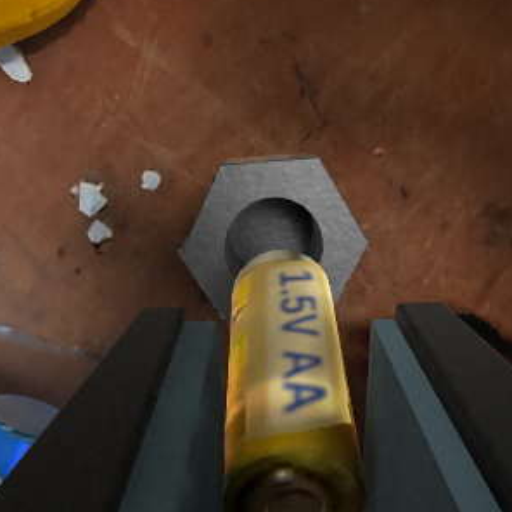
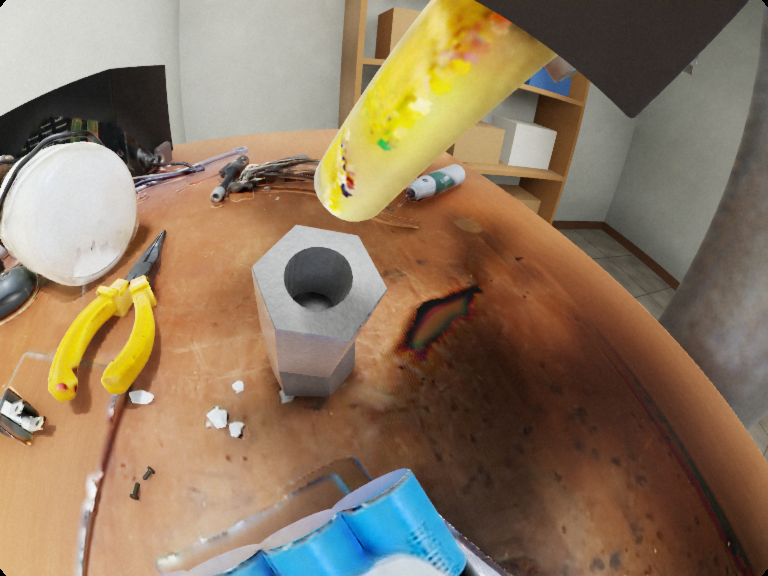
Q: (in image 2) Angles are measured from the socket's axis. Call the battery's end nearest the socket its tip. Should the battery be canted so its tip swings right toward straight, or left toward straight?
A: Right
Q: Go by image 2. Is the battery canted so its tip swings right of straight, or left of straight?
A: Left
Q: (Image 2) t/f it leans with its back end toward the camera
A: true
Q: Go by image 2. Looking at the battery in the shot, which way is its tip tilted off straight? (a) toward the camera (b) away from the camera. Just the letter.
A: b
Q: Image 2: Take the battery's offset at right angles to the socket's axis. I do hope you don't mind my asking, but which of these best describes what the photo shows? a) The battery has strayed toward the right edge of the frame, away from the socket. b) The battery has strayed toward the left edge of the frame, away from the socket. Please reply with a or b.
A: a
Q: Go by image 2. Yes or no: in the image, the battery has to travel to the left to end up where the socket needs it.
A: Yes
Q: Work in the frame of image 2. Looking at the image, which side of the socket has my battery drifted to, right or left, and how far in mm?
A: Right, 1.6 mm
